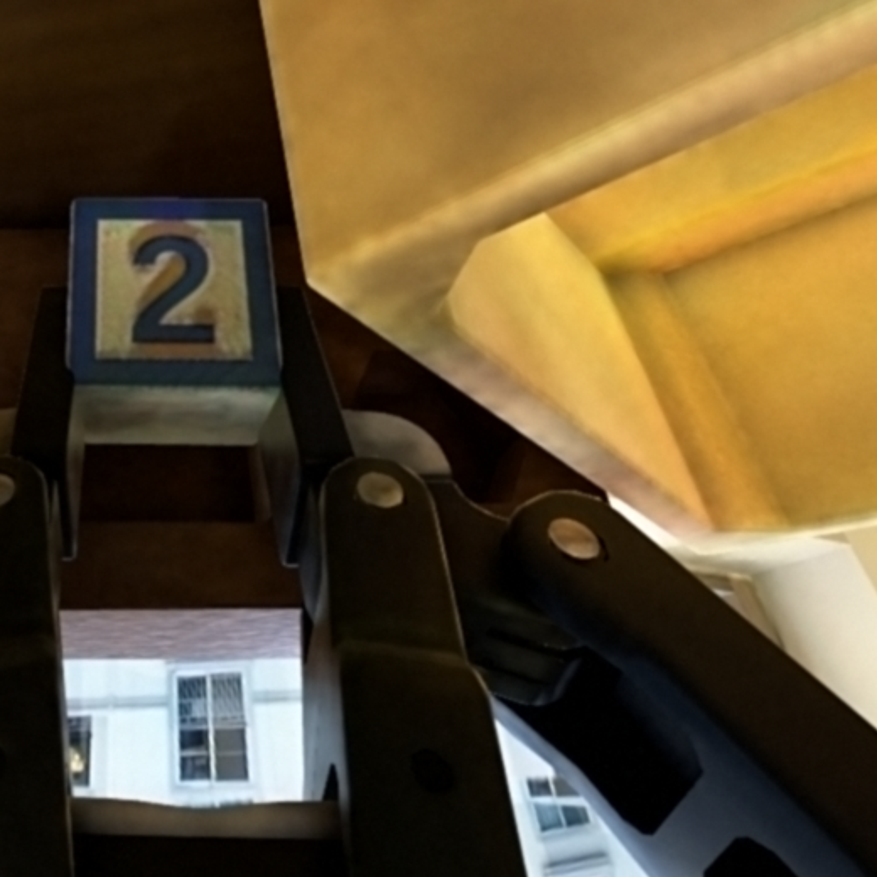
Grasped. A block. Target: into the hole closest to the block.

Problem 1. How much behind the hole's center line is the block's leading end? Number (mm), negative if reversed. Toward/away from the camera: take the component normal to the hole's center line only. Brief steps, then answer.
Leading end at [166, 358], hole at [165, 424]
Gap along the axis ≈ 9.6 mm
Pushed straight in, it lands at [165, 384]
Its miss has a component of 40.4 px away from the viewer
Scale that way ≈ 4.98 px/mm
Offset = 40.4 / 4.98 = 8.1 mm
Answer: 8.1
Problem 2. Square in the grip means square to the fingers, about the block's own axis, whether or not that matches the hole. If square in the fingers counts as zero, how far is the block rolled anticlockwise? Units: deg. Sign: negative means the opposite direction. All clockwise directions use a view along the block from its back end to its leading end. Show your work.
Across its leading end, its midline runs from [82, 359] to [251, 358]
Square in the fingers, that would run from [82, 358] to [251, 359]
So it's rolled about 0°
Answer: 0
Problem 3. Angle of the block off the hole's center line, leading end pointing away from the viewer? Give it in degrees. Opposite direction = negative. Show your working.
Leading end at [166, 358]
20 mm back along its center line: [171, 313]
If it were straight, that would be at [170, 295]
The difference has a component of 17.1 px toward the viewer
At about 5.37 px/mm, that's 17.1 / 5.37 = 3.2 mm
Its back end leans asin(3.2 / 20) = 9° that way, so its leading end points away from the viewer
Answer: 9
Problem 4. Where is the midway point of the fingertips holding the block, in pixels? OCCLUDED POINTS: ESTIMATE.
[167, 329]
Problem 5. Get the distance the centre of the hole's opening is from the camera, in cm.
14.6 cm
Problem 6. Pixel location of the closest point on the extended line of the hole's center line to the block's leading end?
[166, 400]
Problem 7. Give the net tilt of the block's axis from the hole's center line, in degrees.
9
